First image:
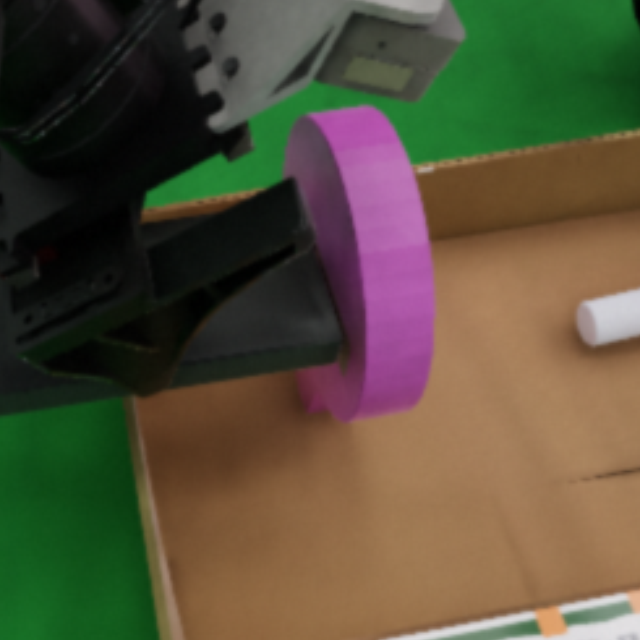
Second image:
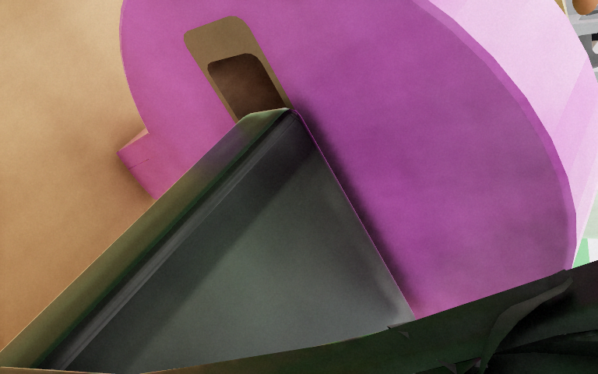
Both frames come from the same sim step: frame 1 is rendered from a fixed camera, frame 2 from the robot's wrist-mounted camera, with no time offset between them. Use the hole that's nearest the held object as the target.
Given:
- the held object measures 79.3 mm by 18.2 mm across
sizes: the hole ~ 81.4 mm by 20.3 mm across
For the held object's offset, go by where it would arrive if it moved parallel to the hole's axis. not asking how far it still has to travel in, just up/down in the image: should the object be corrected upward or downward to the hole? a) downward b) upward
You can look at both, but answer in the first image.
b
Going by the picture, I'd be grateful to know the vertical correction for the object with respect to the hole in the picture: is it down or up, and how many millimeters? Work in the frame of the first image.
Up, 2.5 mm
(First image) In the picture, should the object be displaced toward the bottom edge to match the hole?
No
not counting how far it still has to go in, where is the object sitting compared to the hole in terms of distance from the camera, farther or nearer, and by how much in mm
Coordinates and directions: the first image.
nearer, 15.0 mm
